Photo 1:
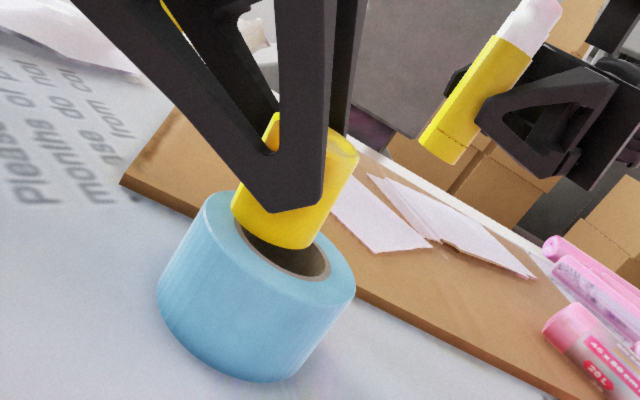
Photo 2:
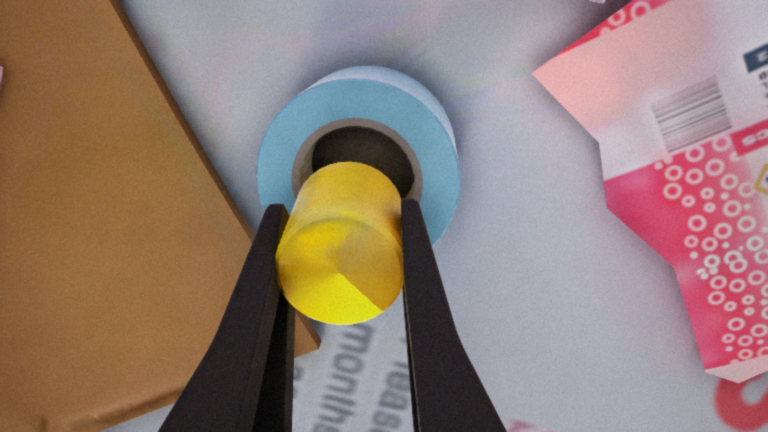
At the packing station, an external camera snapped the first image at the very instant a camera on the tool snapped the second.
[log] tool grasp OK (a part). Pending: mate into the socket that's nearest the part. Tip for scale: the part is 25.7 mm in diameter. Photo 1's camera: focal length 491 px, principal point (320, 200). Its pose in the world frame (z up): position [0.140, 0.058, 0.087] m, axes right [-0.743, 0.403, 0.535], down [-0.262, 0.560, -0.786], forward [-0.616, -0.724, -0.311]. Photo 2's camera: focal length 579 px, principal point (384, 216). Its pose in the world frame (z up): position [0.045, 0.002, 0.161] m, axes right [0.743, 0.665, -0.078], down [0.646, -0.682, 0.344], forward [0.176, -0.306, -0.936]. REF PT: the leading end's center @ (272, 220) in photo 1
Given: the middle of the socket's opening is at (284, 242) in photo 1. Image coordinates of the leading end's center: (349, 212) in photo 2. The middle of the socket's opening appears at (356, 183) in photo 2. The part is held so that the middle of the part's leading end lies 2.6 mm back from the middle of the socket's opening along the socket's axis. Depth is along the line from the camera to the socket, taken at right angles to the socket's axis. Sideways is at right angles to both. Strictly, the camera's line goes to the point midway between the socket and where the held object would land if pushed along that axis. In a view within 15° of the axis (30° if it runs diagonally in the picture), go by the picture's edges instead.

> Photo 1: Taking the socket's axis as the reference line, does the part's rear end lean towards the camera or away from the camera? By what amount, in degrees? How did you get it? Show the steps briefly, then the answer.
Leading end at (272, 220)
10 mm back along its center line: (287, 192)
If it were straight, that would be at (290, 193)
The difference has a component of 0.6 px towards the camera
At about 1.19 px/mm, that's 0.6 / 1.19 = 0.5 mm
Its rear end leans asin(0.5 / 10) = 3° that way, so its leading end points away from the camera
Final answer: Towards, 3°

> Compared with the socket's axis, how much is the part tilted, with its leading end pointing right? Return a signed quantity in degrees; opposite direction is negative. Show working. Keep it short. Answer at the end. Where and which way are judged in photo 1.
Leading end at (272, 220)
10 mm back along its center line: (287, 192)
If it were straight, that would be at (290, 193)
The difference has a component of 2.9 px left
At about 3.58 px/mm, that's 2.9 / 3.58 = 0.8 mm
Its rear end leans asin(0.8 / 10) = 5° that way, so its leading end points right
Final answer: 5

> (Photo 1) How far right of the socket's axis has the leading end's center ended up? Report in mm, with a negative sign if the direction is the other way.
-6.2

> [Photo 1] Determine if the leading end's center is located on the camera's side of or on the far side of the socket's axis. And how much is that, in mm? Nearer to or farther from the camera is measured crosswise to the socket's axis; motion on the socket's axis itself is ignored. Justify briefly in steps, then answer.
Photo 1: leading end at (272, 220), socket at (284, 242)
Photo 2: leading end at (349, 212), socket at (356, 183)
Let g be the gap along the axis, d the offset away from photo 1's camera, and s the offset to the right in photo 1
s ≈ -6.2 mm
In photo 1 it looks 3.4 mm out along the axis: 0.91 g + 0.42 d + 0.01 s = 3.4
In photo 2 it looks 1.1 mm across the axis (right is positive): -0.84 d - 0.54 s = 1.1
Solving: g = 2.6 mm, d = 2.7 mm
Final answer: Far side, 2.7 mm

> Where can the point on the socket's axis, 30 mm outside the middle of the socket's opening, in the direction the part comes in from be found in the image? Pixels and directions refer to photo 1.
(342, 156)

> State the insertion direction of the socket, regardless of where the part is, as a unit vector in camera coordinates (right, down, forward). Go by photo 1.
[-0.53, 0.79, 0.31]

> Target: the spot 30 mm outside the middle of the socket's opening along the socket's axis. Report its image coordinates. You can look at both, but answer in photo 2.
(337, 229)

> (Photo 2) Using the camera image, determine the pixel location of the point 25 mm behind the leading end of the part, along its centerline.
(341, 262)

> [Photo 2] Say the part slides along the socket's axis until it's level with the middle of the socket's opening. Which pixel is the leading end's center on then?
(350, 208)

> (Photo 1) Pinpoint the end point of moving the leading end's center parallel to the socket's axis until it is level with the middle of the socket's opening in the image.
(268, 227)
